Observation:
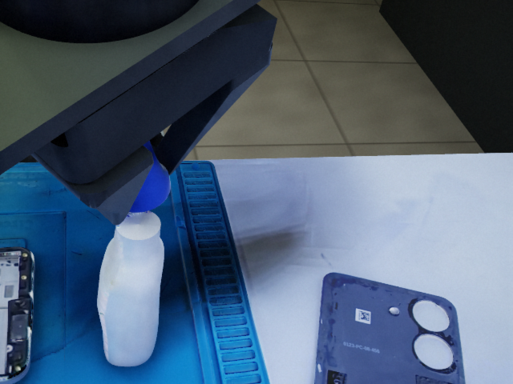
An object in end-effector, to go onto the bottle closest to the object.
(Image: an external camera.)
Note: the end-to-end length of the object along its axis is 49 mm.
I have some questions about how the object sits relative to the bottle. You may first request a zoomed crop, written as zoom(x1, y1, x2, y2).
zoom(80, 150, 190, 260)
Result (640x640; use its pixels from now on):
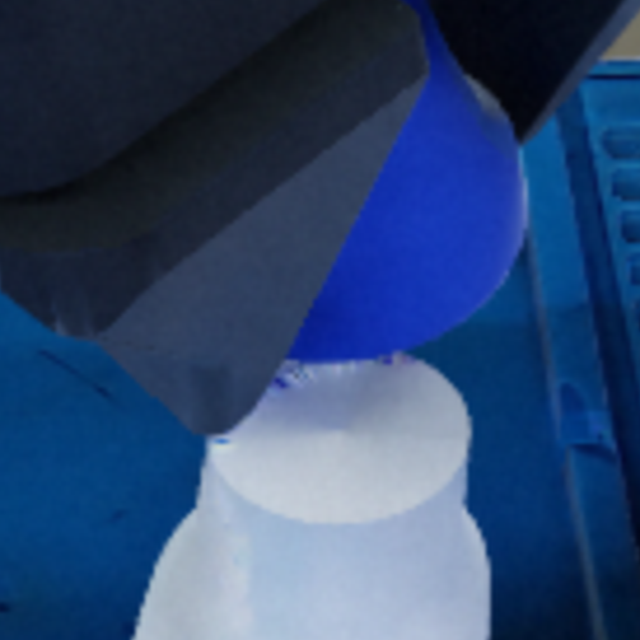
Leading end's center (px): (355, 235)
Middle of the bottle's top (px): (341, 432)
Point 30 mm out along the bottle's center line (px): (352, 101)
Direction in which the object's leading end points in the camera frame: [0.00, 0.66, 0.75]
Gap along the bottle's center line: 19 mm
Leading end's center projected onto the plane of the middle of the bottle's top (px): (348, 432)
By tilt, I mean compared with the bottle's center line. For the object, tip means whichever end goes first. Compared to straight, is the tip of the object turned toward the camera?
No
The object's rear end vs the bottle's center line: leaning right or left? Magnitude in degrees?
Left, 9.7°
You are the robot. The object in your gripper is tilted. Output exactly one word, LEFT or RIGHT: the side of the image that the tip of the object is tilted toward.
RIGHT
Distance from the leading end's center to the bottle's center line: 0 mm
